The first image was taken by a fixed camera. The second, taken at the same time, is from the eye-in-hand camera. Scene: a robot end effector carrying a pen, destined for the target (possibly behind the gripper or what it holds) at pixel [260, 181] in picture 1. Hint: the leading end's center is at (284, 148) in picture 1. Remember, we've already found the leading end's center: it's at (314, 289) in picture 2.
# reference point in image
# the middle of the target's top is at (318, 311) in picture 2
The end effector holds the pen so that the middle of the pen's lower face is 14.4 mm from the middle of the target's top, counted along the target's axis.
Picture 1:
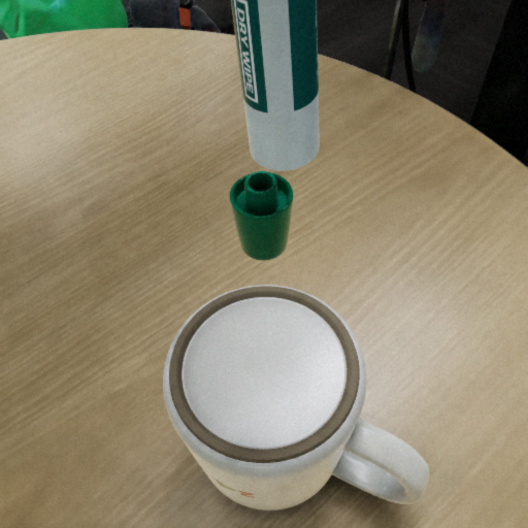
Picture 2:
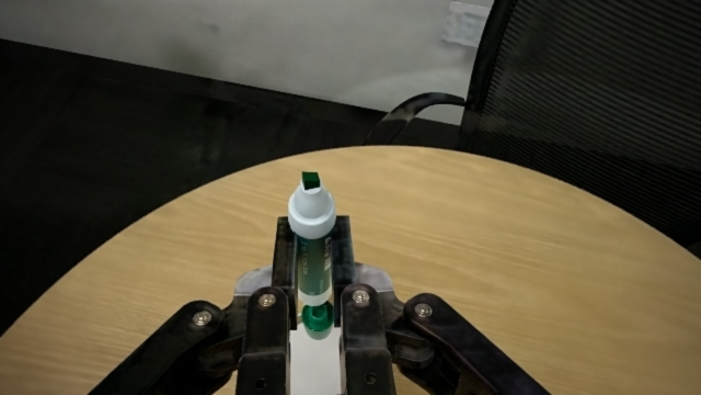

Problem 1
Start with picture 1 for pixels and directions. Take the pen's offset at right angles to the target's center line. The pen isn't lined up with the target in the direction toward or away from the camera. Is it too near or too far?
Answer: Too near

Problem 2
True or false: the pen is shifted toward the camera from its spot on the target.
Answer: True

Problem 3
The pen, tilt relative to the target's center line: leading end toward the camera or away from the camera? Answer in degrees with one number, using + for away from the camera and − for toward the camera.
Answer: -2

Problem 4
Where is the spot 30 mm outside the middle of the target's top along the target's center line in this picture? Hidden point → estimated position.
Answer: (255, 94)

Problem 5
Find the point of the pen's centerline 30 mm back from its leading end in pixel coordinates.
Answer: (276, 42)

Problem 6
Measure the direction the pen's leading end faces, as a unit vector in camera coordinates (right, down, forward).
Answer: [0.09, 0.60, 0.79]

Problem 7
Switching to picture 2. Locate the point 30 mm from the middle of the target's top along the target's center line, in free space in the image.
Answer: (318, 290)

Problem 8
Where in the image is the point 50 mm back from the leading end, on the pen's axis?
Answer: (313, 252)

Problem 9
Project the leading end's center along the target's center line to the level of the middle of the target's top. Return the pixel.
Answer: (314, 299)

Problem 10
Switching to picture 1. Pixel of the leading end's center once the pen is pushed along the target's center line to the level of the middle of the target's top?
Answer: (284, 186)
